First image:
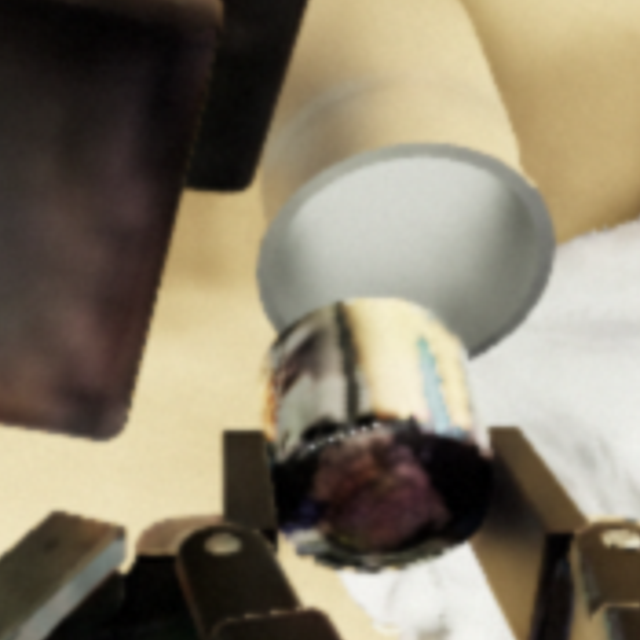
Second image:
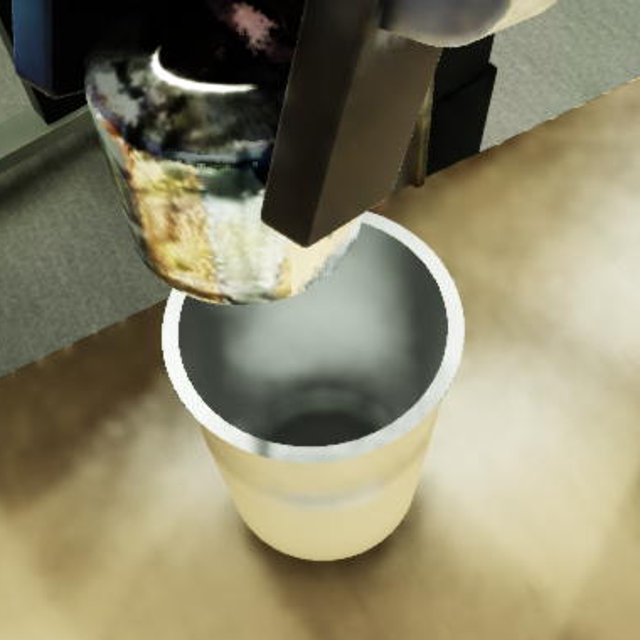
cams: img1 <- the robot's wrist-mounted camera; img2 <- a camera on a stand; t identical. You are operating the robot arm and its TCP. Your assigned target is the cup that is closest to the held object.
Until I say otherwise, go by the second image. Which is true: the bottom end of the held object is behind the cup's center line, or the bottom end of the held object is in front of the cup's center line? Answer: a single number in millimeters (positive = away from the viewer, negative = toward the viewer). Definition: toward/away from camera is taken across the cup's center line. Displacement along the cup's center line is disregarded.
5
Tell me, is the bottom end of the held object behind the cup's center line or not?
Yes
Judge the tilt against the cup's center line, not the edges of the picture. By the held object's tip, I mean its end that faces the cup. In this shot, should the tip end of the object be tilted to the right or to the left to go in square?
It should be tilted to the right.
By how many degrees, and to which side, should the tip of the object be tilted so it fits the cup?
3° to the right
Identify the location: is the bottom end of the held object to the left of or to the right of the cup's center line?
Left
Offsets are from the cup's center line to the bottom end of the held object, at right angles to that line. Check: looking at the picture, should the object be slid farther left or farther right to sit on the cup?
Farther right
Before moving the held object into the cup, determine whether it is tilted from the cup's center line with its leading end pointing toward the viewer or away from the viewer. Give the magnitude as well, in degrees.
Toward, 2 degrees
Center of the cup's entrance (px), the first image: (403,272)
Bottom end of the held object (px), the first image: (361,380)
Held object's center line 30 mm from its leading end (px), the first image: (379,505)
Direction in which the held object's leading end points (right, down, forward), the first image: [0.01, -0.70, 0.71]
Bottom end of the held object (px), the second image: (245,211)
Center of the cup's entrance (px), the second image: (311,323)
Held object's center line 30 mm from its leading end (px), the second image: (227,47)
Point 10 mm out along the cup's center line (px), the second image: (309,294)
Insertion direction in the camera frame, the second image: [0.05, 0.43, 0.90]
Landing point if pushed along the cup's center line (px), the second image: (262,306)
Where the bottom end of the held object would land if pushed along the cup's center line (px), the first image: (349,281)
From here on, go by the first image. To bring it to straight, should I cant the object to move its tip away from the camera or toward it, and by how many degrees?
Tip toward the camera, 3°
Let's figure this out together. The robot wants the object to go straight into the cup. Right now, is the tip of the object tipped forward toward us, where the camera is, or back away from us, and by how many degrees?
Back away from us, 3 degrees.
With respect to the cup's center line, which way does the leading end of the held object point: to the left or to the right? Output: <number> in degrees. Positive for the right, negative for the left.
-1
